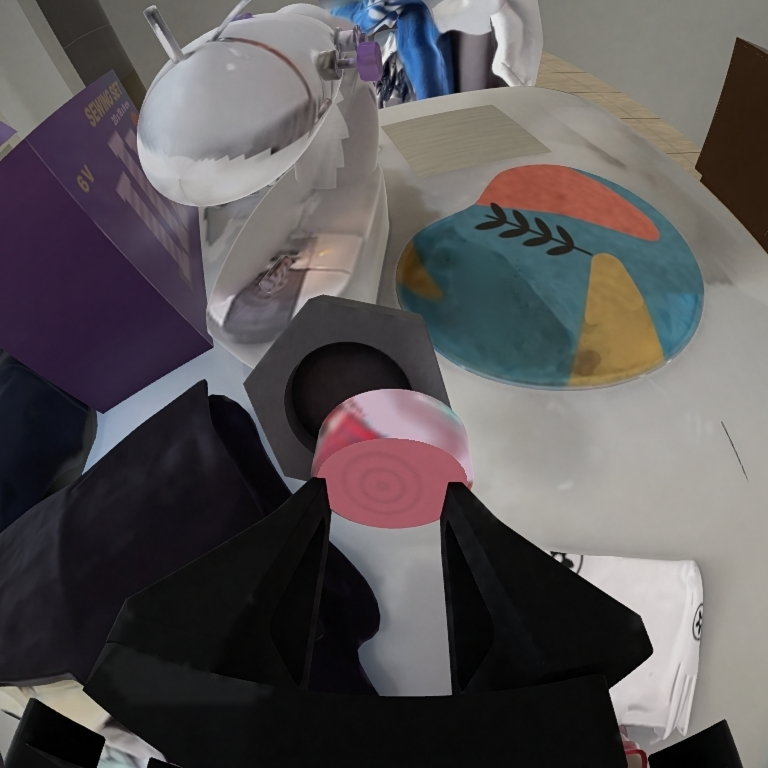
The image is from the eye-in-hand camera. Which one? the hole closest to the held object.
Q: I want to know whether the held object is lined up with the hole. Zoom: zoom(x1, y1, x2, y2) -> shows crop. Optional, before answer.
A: zoom(180, 180, 550, 550)
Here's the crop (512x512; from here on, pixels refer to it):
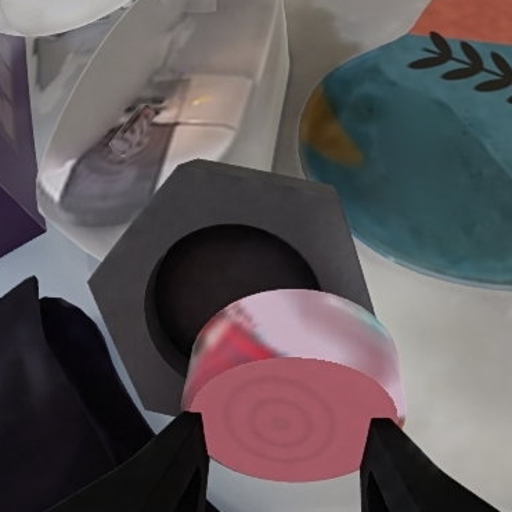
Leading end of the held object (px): (294, 365)
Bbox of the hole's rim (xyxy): [144, 223, 324, 394]
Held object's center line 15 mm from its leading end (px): (293, 417)
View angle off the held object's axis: 47°
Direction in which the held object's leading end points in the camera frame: [0.03, -0.62, 0.79]
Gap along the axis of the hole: 19 mm
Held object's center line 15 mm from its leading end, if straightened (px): (293, 397)
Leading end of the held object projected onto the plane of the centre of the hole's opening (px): (295, 333)

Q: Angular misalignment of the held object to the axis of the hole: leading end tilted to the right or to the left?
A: Left

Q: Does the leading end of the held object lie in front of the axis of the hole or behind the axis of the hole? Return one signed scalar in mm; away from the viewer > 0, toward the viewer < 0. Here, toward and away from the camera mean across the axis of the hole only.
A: 2

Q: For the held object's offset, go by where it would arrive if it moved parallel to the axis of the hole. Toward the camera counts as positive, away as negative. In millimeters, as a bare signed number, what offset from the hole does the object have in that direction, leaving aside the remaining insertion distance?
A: -2

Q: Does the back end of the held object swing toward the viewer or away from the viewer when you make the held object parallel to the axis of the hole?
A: Toward

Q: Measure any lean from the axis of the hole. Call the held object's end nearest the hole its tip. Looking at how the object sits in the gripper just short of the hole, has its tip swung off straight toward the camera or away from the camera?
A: Its tip has swung 21° toward the camera.
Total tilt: 21°
